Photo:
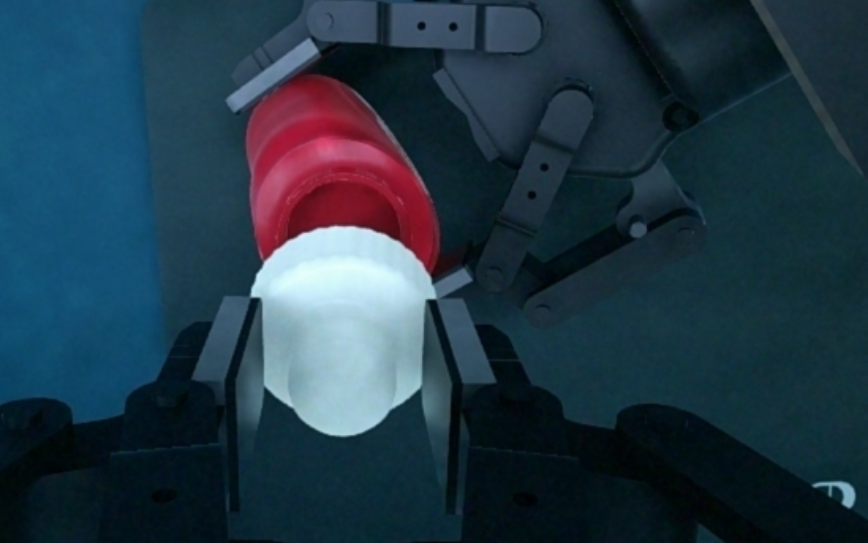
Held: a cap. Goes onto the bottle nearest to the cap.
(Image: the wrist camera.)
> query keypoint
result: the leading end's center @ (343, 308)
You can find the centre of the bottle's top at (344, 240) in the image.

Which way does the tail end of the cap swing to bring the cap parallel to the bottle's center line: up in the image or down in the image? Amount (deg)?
Up, 17°

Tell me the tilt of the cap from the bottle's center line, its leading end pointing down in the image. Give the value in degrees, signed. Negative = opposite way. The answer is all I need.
-17

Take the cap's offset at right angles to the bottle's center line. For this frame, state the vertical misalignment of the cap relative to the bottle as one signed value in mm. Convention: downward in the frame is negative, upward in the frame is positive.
-12.3 mm

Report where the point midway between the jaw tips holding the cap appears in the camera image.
(343, 359)

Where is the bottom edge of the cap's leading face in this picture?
(343, 385)

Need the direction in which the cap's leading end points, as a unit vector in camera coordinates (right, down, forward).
[0.01, -0.44, 0.90]

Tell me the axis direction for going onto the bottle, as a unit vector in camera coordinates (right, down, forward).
[0.01, -0.16, 0.99]

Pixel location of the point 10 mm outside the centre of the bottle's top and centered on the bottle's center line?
(344, 248)

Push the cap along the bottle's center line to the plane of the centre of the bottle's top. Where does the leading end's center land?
(343, 294)
